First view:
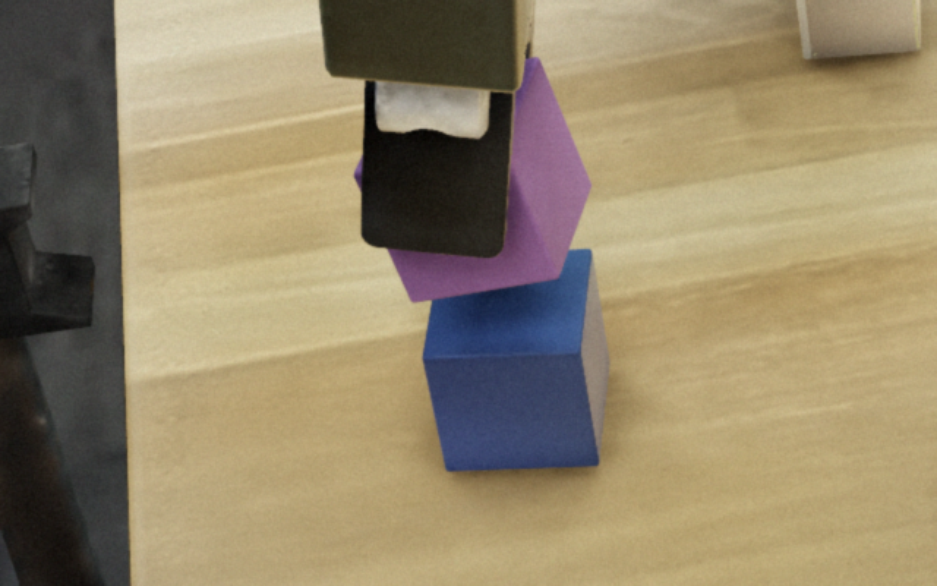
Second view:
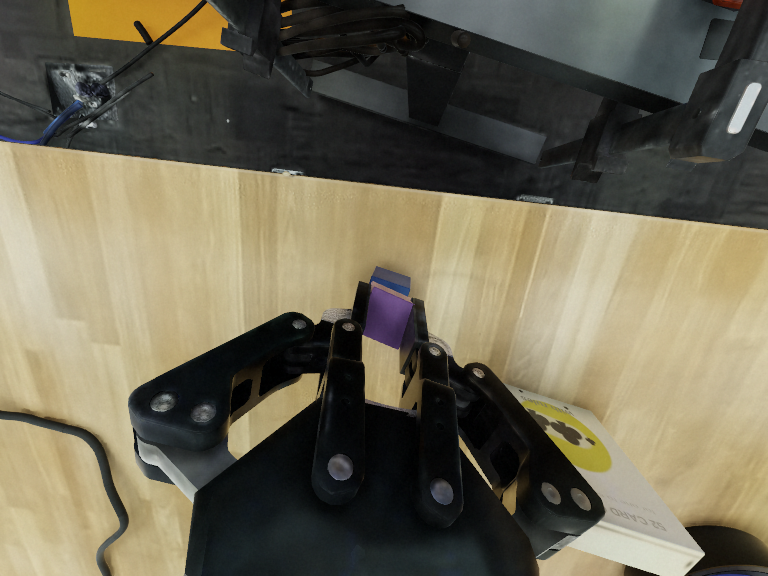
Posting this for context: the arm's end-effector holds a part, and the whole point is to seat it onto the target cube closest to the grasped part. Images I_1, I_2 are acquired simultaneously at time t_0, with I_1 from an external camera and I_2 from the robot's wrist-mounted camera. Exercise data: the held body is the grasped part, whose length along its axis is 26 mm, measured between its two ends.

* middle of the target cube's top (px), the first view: (507, 301)
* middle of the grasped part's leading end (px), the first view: (503, 245)
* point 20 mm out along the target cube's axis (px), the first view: (490, 205)
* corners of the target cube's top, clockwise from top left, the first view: (438, 253), (593, 246), (580, 351), (419, 358)
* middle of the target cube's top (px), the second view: (384, 300)
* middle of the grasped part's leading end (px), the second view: (382, 308)
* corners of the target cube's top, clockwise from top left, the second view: (371, 275), (411, 288), (397, 324), (359, 311)
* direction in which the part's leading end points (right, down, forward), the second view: [-0.07, -0.13, 0.99]
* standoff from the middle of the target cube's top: 11.6 mm
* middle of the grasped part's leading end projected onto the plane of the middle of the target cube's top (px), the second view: (384, 301)
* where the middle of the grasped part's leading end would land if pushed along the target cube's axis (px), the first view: (513, 300)
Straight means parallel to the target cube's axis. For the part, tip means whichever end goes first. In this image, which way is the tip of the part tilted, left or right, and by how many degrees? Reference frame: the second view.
Left, 7 degrees
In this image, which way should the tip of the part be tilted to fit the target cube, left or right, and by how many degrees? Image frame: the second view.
Right, 7 degrees
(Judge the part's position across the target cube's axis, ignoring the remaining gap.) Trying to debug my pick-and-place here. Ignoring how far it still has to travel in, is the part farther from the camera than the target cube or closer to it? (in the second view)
Farther
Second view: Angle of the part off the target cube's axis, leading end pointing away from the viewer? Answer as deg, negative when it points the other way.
13
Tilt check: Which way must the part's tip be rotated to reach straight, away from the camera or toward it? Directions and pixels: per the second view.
The tip must be rotated 13° toward the camera.
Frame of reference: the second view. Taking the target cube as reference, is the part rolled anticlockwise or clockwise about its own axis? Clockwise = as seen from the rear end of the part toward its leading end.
clockwise
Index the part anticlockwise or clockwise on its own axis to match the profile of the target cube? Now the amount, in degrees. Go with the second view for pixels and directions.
anticlockwise, 7°
